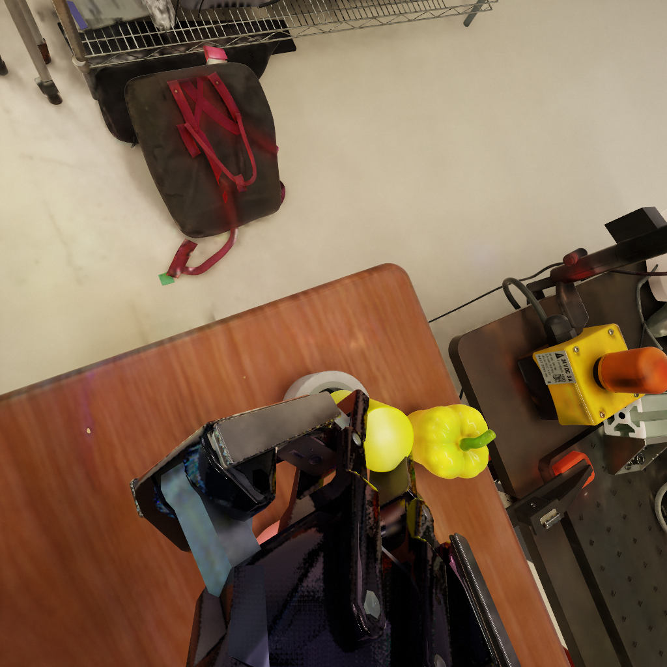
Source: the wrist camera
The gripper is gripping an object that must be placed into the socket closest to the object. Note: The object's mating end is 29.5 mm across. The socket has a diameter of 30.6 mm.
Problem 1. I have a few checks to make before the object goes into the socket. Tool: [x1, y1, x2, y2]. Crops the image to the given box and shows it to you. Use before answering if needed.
[300, 350, 420, 470]
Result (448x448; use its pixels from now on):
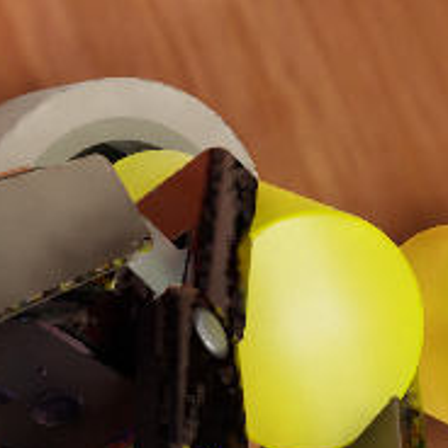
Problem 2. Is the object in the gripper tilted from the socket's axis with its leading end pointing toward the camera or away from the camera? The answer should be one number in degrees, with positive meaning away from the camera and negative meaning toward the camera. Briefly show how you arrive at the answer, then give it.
If it were straight, the object would be seen about 19° from end-on
It's seen about 22° from end-on
Its rear end leans 22 - 19 = 3° away from the camera, so its leading end points toward the camera
Final answer: -3
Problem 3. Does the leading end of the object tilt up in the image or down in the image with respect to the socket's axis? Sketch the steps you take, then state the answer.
Leading end at [157, 241]
50 mm back along its center line: [287, 314]
If it were straight, that would be at [282, 264]
The difference has a component of 49.5 px down in the image
At about 8.17 px/mm, that's 49.5 / 8.17 = 6.1 mm
Its rear end leans asin(6.1 / 50) = 7° that way, so its leading end points up in the image
Final answer: up
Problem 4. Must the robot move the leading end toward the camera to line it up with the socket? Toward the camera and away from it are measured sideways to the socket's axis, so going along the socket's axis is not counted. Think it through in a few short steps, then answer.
Leading end at [157, 241], socket at [124, 233]
Gap along the axis ≈ 7.6 mm
Pushed straight in, it lands at [142, 239]
Its miss has a component of 18.7 px away from the camera
Scale that way ≈ 5.83 px/mm
Offset = 18.7 / 5.83 = 3.2 mm
Final answer: yes
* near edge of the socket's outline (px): [34, 218]
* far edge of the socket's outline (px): [211, 248]
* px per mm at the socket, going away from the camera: 5.9
